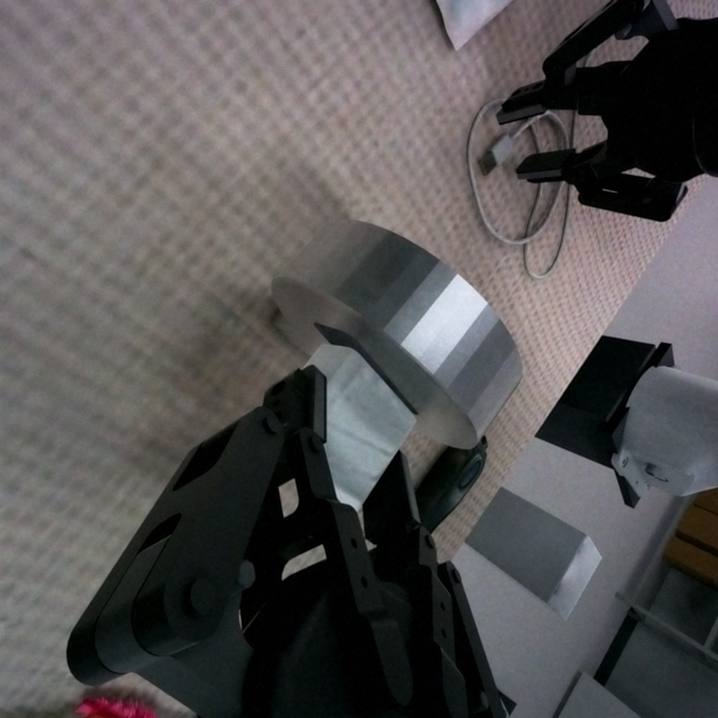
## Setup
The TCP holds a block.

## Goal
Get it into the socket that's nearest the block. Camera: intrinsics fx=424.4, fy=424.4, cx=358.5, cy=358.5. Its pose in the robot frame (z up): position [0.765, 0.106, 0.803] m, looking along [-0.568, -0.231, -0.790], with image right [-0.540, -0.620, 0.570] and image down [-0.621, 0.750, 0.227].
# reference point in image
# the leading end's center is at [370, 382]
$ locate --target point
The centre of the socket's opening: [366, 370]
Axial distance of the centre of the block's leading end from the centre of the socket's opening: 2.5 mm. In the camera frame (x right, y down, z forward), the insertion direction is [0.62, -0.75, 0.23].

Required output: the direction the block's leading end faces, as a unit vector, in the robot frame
[-0.01, -1.00, -0.10]
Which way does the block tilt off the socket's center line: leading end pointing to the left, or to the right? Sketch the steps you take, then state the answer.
Leading end at [370, 382]
30 mm back along its center line: [331, 437]
If it were straight, that would be at [328, 435]
The difference has a component of 3.5 px to the right
At about 2.34 px/mm, that's 3.5 / 2.34 = 1.5 mm
Its rear end leans asin(1.5 / 30) = 3° that way, so its leading end points to the left
Answer: Left
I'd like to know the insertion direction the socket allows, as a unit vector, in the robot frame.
[0.00, -1.00, 0.00]
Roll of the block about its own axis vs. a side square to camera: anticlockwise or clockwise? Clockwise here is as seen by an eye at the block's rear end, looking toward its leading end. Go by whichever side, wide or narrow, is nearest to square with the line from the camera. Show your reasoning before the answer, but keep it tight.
Across its leading end, its midline runs from [335, 343] to [401, 415]
Square to the camera, that would run from [324, 348] to [418, 416]
So it's rolled about 35° clockwise
Answer: Clockwise
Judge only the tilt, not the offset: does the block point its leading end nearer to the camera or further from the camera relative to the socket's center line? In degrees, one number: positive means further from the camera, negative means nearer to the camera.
5
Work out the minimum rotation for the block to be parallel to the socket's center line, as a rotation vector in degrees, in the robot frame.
[-6, 0, 1]
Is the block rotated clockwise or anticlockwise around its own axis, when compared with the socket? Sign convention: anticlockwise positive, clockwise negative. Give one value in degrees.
4
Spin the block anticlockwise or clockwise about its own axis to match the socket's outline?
Clockwise
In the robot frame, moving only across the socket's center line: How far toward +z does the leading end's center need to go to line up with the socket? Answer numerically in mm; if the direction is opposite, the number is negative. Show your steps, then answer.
Move to the right ≈ -4.8 mm, along [-0.78, 0.00, 0.62]
Move further from the camera ≈ -2.7 mm, along [-0.62, 0.00, -0.78]
z: -4.8 × 0.62 + -2.7 × -0.78 = -0.9 mm
Answer: -0.9
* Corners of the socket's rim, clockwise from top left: [309, 320], [351, 333], [422, 418], [378, 396]
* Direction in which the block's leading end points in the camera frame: [0.57, -0.76, 0.32]
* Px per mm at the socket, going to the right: 2.3
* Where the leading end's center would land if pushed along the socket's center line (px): [374, 377]
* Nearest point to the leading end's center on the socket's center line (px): [363, 374]
